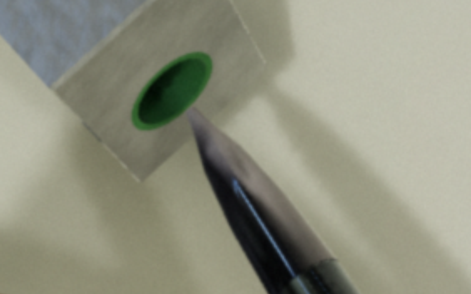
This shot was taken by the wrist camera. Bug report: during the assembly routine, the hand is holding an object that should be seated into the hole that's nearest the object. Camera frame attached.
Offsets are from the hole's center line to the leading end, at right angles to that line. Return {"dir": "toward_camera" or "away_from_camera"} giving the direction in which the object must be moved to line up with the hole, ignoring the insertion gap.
{"dir": "away_from_camera"}
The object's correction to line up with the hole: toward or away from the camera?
Away
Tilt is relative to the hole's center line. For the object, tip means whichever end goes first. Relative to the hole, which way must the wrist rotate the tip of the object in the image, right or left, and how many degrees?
Left, 8 degrees
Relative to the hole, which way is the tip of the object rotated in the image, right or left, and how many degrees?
Right, 8 degrees
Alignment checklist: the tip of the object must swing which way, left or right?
left
